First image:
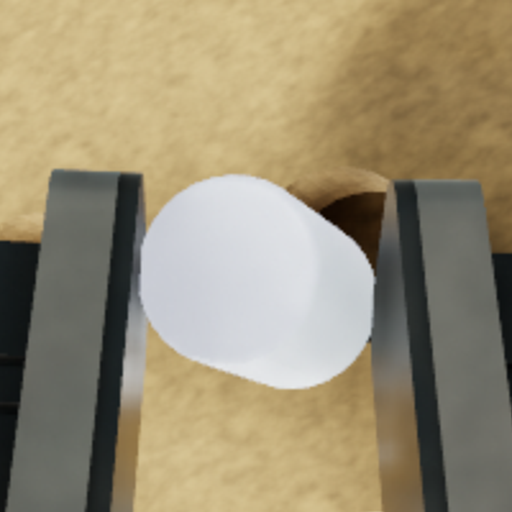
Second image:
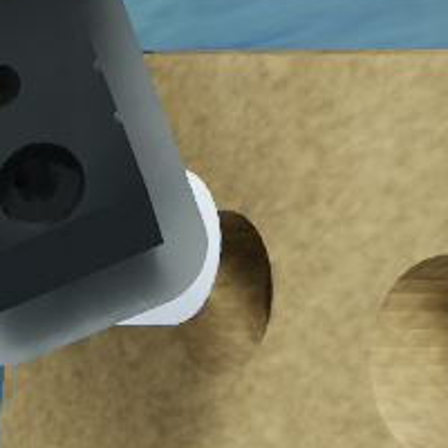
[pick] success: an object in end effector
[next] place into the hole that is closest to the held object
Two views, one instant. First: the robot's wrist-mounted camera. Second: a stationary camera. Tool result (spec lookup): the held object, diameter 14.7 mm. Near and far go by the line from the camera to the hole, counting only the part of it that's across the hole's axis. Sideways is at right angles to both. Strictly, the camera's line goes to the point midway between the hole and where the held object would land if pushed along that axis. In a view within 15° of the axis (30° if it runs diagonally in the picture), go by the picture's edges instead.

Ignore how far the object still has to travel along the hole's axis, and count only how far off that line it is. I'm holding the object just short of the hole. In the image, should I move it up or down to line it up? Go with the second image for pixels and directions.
down
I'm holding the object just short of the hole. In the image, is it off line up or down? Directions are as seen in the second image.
up
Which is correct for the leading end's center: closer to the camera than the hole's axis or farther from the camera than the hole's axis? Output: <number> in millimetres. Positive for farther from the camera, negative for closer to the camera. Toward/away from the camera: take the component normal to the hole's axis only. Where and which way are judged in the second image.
-3
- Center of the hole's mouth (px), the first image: (338, 257)
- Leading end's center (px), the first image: (295, 304)
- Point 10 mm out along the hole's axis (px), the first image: (307, 238)
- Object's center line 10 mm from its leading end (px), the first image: (261, 286)
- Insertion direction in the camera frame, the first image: [0.24, 0.12, 0.96]
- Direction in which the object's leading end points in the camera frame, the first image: [0.24, 0.13, 0.96]
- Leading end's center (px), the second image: (177, 247)
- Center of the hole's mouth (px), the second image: (219, 293)
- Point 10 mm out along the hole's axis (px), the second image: (130, 293)
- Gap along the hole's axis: 7 mm
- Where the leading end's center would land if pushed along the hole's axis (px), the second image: (240, 247)
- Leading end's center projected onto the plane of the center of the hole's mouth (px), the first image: (317, 314)
